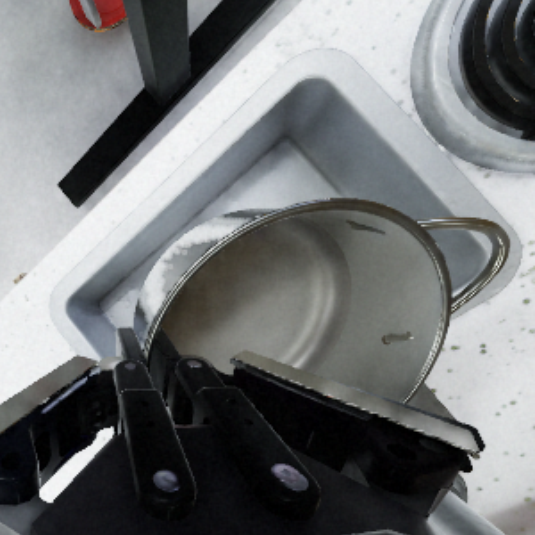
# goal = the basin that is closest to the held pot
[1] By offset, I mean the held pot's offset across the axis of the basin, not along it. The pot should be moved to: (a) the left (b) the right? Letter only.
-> b
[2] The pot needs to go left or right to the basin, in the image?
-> Right
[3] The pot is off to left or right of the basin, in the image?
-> Left
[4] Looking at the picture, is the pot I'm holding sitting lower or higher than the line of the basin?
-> lower
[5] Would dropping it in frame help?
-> No
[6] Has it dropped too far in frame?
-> Yes
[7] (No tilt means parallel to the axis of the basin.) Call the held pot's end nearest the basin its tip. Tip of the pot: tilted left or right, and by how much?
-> Left by 20.4°
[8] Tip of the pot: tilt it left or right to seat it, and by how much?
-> Right by 20.4°
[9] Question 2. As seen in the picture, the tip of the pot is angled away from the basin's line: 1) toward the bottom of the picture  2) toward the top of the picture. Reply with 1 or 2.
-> 2
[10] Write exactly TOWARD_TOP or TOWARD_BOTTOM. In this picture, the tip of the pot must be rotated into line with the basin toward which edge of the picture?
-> TOWARD_BOTTOM
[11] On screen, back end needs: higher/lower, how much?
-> Higher, 15.8°
